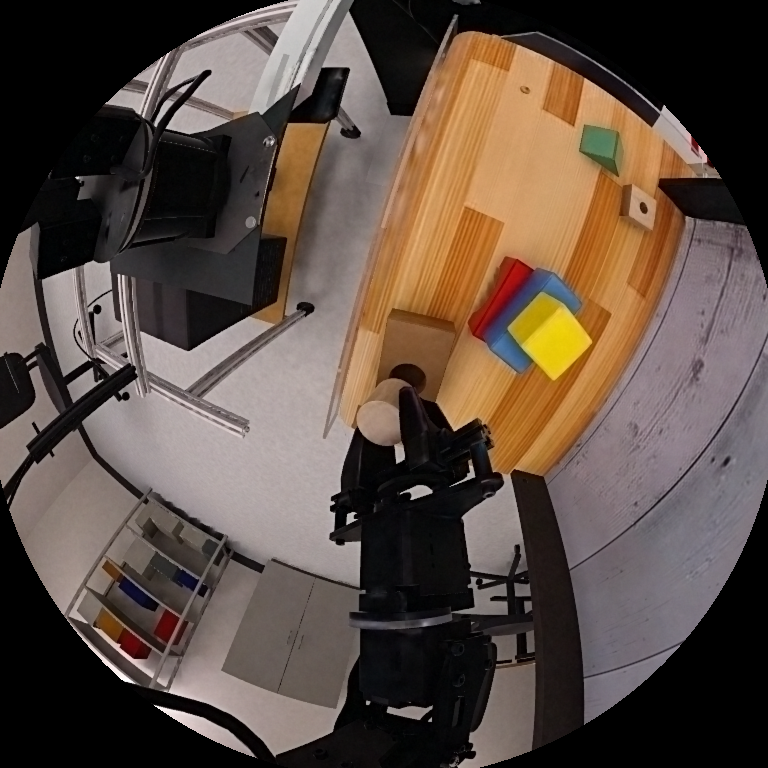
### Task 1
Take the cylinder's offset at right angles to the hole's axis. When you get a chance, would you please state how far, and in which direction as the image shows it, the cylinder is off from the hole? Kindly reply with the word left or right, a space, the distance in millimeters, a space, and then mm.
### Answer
left 5.0 mm
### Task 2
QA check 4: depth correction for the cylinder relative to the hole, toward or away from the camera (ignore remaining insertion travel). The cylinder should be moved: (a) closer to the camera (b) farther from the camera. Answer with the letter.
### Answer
b
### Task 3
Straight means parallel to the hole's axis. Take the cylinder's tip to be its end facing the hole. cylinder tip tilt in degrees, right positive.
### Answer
9
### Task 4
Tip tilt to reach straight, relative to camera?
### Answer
4° toward the camera.
